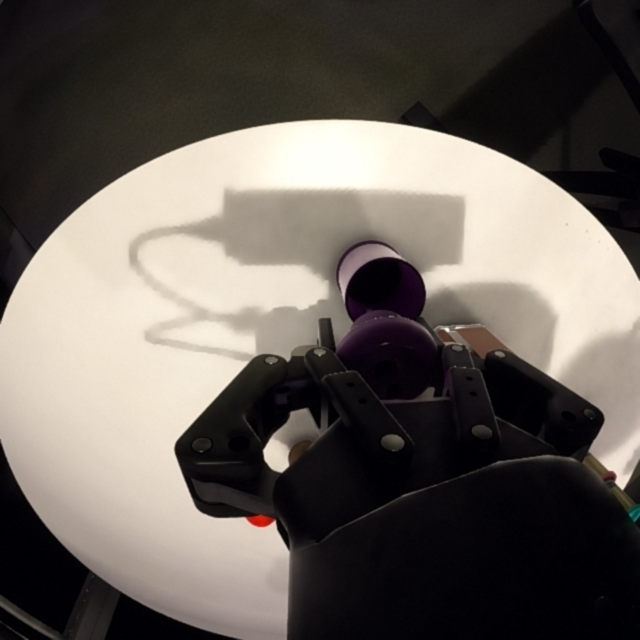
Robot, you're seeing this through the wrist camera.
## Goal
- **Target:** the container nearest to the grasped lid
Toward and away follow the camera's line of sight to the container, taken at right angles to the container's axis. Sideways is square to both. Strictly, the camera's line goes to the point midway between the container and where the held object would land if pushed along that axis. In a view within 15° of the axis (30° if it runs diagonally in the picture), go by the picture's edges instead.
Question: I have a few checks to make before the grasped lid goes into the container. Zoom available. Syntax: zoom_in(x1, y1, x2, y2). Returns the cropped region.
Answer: zoom_in(280, 220, 460, 400)
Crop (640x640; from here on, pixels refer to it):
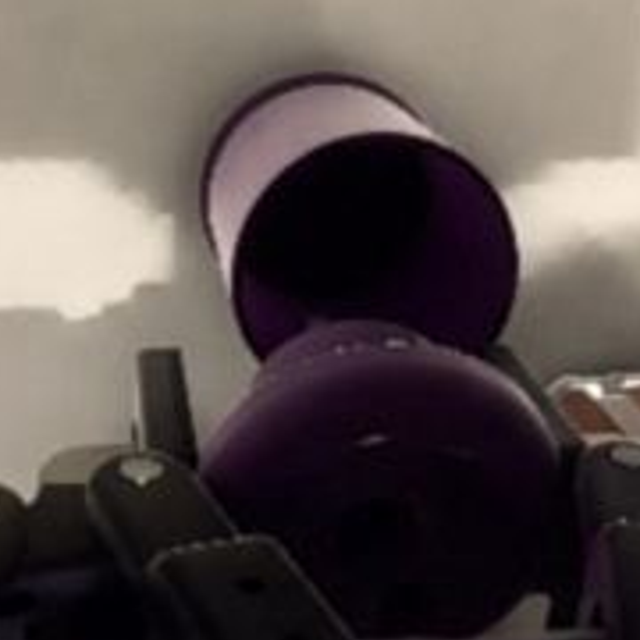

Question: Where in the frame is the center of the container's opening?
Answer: (378, 278)

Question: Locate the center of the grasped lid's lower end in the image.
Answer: (349, 411)

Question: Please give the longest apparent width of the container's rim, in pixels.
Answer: 273

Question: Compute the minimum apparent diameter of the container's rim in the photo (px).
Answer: 253

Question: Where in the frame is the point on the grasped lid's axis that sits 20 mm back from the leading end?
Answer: (375, 509)

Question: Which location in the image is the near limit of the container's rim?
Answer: (315, 159)

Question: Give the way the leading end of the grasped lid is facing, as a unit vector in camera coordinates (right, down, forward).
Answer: [-0.02, -0.55, 0.83]

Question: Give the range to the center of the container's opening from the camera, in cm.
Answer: 17.0 cm

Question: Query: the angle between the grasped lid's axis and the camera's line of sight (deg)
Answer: 38

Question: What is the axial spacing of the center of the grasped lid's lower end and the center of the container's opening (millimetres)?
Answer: 16.1

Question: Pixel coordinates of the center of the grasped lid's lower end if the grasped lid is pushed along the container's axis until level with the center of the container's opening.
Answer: (330, 367)

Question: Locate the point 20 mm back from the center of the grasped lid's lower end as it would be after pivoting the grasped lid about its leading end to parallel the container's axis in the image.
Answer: (378, 479)

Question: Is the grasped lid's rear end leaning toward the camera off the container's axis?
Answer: no

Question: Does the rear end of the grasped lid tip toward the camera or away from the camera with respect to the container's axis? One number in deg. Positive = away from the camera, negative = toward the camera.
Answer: 11

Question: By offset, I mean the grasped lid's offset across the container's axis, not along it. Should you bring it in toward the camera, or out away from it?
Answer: In toward the camera

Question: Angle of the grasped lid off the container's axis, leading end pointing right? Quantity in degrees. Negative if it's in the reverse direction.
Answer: 6

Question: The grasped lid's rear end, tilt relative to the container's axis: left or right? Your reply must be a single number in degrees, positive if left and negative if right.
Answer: 6

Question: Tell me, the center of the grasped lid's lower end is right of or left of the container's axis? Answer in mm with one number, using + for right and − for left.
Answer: -12.2

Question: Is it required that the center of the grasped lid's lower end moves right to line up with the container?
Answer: yes
